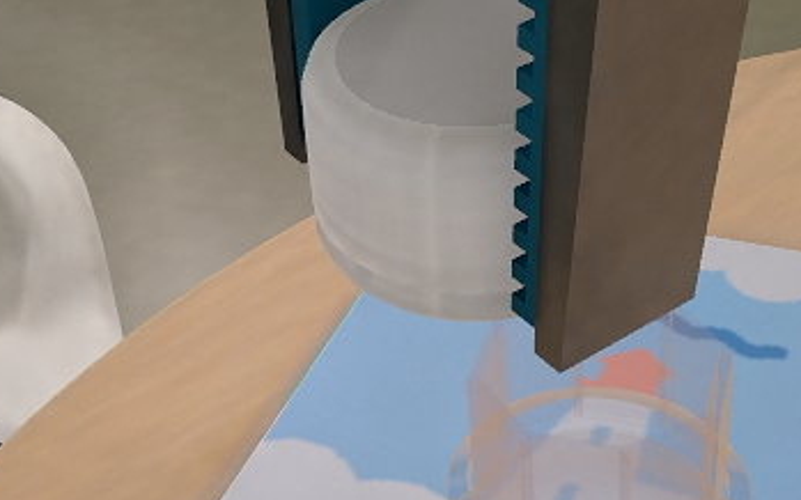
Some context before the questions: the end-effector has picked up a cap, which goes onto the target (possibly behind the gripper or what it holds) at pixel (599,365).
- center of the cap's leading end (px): (475, 227)
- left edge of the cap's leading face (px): (324, 228)
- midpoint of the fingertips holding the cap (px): (472, 210)
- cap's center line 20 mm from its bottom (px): (472, 63)
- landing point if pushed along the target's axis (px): (481, 322)
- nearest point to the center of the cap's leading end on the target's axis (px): (599, 266)
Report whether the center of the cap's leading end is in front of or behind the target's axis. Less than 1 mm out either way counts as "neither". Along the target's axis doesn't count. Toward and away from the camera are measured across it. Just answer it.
behind
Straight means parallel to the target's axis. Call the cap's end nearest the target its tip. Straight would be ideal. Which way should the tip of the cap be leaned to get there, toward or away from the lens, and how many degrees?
Toward the lens, 5°
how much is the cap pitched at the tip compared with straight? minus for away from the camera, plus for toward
-5°
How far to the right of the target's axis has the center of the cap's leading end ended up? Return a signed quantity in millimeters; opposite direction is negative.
-12
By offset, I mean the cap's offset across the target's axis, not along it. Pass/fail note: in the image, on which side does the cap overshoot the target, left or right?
Left
